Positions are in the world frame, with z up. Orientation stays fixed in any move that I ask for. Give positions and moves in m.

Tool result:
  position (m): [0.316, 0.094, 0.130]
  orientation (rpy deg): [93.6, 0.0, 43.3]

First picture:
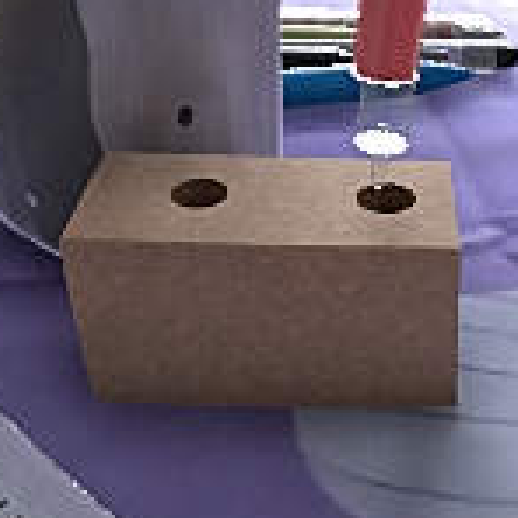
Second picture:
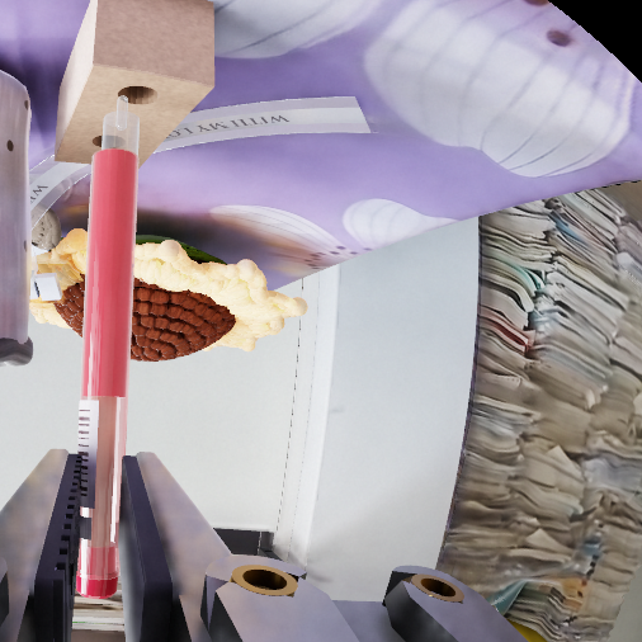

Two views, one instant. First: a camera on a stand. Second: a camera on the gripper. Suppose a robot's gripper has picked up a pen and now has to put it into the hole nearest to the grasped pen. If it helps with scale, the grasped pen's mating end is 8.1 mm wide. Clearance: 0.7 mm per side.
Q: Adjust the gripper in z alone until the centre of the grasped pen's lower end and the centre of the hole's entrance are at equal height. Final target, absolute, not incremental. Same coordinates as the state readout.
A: [0.316, 0.094, 0.130]
